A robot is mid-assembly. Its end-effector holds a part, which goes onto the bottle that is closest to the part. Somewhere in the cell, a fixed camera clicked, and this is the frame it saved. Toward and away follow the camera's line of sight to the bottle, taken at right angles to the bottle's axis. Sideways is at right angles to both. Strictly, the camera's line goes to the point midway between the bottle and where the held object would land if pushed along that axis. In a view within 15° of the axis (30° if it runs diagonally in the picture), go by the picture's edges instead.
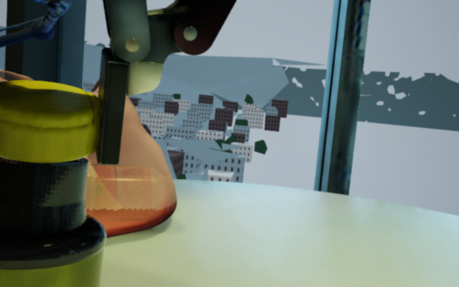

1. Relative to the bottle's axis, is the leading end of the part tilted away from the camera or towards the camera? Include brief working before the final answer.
If it were straight, the part would be seen about 84° from end-on
It's seen about 67° from end-on
Its rear end leans 84 - 67 = 17° towards the camera, so its leading end points away from the camera
Final answer: away
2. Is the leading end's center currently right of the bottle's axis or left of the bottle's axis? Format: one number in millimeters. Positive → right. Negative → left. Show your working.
Leading end at [41, 138], bottle at [40, 157]
Gap along the axis ≈ 6.8 mm
Pushed straight on, it lands at [40, 157]
Its miss has a component of 0.1 px right
Scale that way ≈ 3.06 px/mm
Offset = 0.1 / 3.06 = 0.0 mm
Final answer: 0.0
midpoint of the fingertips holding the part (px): [40, 152]
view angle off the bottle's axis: 81°
